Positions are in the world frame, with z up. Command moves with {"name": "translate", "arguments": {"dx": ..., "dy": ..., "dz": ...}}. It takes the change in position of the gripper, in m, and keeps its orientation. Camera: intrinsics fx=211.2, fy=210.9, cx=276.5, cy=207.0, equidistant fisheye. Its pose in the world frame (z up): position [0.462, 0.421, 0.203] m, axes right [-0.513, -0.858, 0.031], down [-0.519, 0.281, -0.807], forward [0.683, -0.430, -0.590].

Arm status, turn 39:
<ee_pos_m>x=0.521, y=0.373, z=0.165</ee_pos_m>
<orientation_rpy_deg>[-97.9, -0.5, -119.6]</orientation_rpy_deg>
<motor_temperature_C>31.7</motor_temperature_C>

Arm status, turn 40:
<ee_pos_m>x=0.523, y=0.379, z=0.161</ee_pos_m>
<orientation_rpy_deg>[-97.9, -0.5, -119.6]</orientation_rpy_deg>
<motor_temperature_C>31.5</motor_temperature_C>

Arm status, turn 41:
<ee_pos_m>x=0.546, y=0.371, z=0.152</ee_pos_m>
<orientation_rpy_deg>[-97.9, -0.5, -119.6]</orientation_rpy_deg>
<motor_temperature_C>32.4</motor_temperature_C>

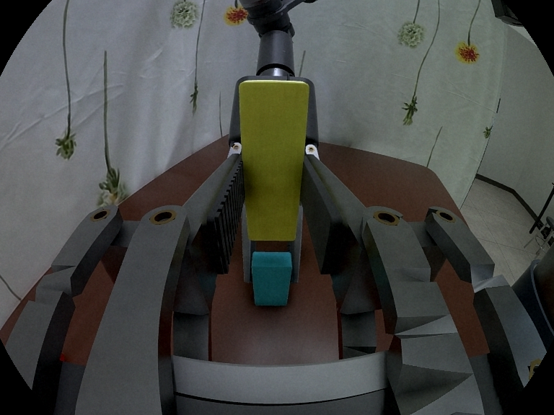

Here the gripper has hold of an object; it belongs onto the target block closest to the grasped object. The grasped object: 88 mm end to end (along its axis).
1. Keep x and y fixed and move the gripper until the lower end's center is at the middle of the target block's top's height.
{"name": "translate", "arguments": {"dx": 0.000, "dy": 0.000, "dz": -0.026}}
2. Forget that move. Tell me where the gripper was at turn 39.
x=0.521, y=0.373, z=0.165
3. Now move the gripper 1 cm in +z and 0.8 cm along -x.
{"name": "translate", "arguments": {"dx": -0.008, "dy": 0.000, "dz": 0.010}}
